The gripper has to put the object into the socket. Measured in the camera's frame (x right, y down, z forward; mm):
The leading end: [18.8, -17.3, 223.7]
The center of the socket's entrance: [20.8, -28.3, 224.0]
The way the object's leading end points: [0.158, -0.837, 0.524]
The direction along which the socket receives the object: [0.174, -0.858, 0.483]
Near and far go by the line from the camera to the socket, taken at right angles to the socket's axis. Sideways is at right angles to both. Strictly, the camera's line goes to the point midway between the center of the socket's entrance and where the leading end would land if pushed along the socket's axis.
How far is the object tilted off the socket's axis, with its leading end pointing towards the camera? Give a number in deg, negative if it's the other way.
-3
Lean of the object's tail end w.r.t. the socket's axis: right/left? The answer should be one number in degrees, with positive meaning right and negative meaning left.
1
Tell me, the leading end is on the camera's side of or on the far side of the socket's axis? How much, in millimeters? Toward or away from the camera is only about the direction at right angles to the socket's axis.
far side, 5.2 mm
